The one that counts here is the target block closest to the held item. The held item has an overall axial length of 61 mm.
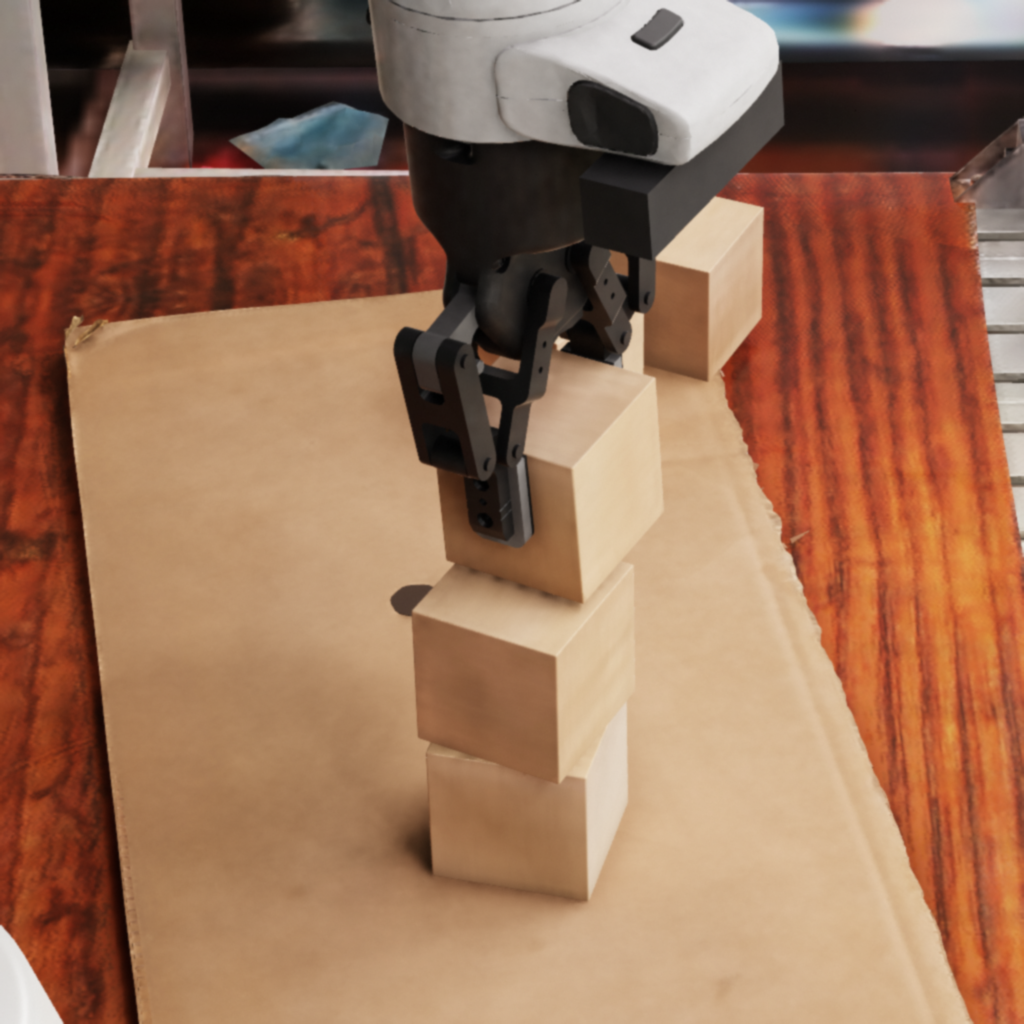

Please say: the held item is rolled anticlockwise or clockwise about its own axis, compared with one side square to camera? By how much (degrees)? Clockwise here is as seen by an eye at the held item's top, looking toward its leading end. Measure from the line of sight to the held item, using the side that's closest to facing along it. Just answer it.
Clockwise, 33°

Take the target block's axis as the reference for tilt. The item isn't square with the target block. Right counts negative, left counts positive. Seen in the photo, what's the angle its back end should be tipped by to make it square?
-3°

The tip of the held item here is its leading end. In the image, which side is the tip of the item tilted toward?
Right

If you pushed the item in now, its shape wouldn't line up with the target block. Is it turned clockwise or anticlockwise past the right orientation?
It's turned clockwise past it.

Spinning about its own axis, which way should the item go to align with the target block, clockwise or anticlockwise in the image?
It should go anticlockwise.

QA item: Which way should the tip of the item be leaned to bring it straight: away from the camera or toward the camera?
The tip should be leaned 2° toward the camera.

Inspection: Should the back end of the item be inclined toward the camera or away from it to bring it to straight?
The back end should be inclined 2° away from the camera.

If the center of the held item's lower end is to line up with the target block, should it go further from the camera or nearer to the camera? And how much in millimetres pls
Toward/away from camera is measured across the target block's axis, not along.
Nearer, 25.3 mm
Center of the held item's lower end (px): (555,536)
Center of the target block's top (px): (523,587)
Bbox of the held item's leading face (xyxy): [445, 471, 664, 604]
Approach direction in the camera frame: [0.03, 0.81, 0.58]
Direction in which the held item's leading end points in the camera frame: [0.08, 0.79, 0.61]
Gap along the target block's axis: 3.8 mm
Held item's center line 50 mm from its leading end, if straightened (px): (553,422)
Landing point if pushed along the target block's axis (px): (555,544)
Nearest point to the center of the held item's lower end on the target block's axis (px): (523,578)
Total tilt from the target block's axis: 3°
